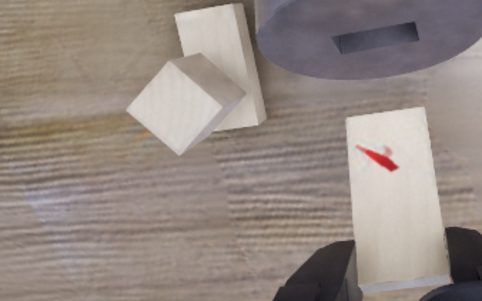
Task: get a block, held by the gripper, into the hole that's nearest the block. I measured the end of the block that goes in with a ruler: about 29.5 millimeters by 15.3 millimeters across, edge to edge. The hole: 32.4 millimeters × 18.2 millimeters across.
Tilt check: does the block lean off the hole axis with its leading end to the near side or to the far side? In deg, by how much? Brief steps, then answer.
If it were straight, the block would be seen about 74° from end-on
It's seen about 62° from end-on
Its rear end leans 74 - 62 = 12° to the near side, so its leading end points to the far side
=> far side, 12°
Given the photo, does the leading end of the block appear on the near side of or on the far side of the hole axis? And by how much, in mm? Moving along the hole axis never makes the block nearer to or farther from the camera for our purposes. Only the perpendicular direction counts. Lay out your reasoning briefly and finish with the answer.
Leading end at [386, 120], hole at [376, 38]
Gap along the axis ≈ 32.5 mm
Pushed straight in, it lands at [376, 42]
Its miss has a component of 3.3 px to the far side
Scale that way ≈ 1.05 px/mm
Offset = 3.3 / 1.05 = 3.1 mm
=> far side, 3.1 mm
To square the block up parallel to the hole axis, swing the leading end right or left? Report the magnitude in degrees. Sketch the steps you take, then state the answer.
Leading end at [386, 120]
50 mm back along its center line: [402, 252]
If it were straight, that would be at [403, 256]
The difference has a component of 0.7 px left
At about 2.92 px/mm, that's 0.7 / 2.92 = 0.2 mm
Its rear end leans asin(0.2 / 50) = 0° that way
=> 0°
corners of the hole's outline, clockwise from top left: [330, 36], [414, 21], [419, 40], [341, 54]
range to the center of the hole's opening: 20.8 cm
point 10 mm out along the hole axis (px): [379, 62]
